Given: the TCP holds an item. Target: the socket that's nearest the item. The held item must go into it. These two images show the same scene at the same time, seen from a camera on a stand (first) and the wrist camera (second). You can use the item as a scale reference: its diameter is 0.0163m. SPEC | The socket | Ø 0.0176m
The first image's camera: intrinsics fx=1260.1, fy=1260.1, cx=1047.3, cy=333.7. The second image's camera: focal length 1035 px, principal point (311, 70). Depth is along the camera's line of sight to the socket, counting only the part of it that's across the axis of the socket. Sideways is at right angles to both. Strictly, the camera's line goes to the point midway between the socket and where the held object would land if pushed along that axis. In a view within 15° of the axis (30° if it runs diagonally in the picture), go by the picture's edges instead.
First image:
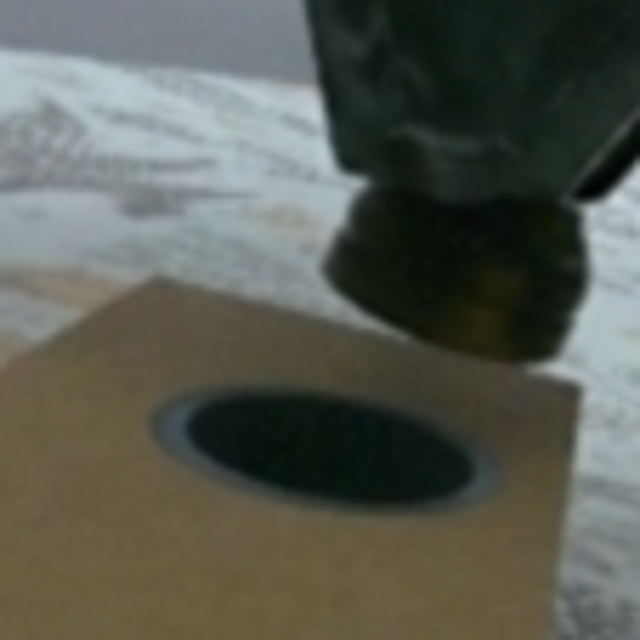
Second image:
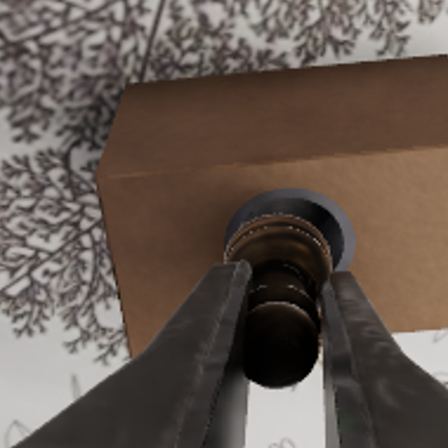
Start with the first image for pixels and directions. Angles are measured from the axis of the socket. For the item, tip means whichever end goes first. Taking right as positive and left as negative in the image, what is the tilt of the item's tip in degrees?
-7°

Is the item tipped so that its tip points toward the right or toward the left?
Its tip points toward the left.

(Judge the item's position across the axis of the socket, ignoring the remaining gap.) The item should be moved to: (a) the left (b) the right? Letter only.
a

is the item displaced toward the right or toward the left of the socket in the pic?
toward the right

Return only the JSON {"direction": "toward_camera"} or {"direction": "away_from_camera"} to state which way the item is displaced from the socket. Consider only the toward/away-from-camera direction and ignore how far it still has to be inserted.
{"direction": "away_from_camera"}

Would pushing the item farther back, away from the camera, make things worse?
Yes
